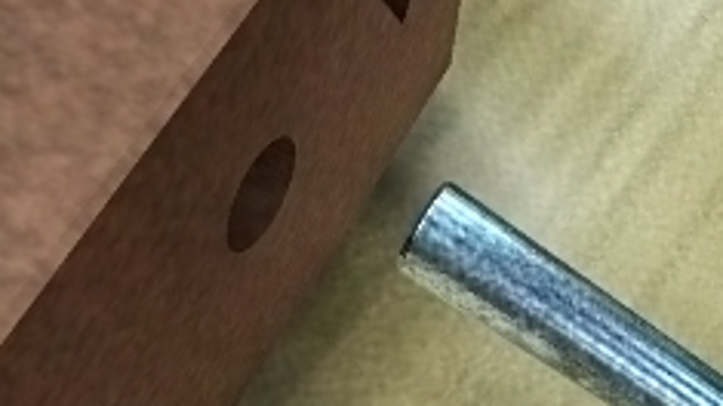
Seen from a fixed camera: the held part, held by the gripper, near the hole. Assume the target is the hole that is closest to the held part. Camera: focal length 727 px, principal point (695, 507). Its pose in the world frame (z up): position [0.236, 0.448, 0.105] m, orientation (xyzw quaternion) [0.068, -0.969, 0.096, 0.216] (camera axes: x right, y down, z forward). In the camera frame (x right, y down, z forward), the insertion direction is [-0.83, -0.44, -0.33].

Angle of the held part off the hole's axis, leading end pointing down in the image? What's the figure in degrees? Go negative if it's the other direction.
-3
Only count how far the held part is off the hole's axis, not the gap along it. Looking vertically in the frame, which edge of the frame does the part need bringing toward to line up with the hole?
The bottom edge
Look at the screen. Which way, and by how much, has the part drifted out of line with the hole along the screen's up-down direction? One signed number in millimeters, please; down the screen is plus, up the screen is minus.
-5.2 mm
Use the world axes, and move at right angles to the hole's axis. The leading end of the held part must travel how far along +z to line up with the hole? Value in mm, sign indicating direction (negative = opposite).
+0.9
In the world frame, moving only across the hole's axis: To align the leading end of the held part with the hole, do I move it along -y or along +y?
+y
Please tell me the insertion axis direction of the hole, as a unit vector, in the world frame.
[0.96, -0.29, 0.00]
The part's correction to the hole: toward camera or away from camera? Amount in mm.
Toward camera, 3.6 mm.
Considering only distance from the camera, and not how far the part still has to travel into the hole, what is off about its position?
It is too far from the camera
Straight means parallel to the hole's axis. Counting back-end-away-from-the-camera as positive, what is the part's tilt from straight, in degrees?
5 degrees
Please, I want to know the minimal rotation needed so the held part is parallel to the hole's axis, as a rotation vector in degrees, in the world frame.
[2, 6, 1]
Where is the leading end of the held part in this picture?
(419, 223)
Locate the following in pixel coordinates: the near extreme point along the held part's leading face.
(417, 220)
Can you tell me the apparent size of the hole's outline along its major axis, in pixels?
128 px
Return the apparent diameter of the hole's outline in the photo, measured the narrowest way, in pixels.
46 px
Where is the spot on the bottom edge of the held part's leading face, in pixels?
(393, 268)
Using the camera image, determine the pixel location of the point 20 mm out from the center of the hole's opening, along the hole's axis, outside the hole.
(469, 313)
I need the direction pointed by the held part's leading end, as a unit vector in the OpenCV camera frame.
[-0.78, -0.47, -0.41]
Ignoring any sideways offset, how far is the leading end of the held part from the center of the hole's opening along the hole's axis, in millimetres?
11.8 mm
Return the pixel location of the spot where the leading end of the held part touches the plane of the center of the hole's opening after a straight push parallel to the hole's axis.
(299, 151)
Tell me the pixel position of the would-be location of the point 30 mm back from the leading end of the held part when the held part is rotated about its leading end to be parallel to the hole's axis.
(674, 375)
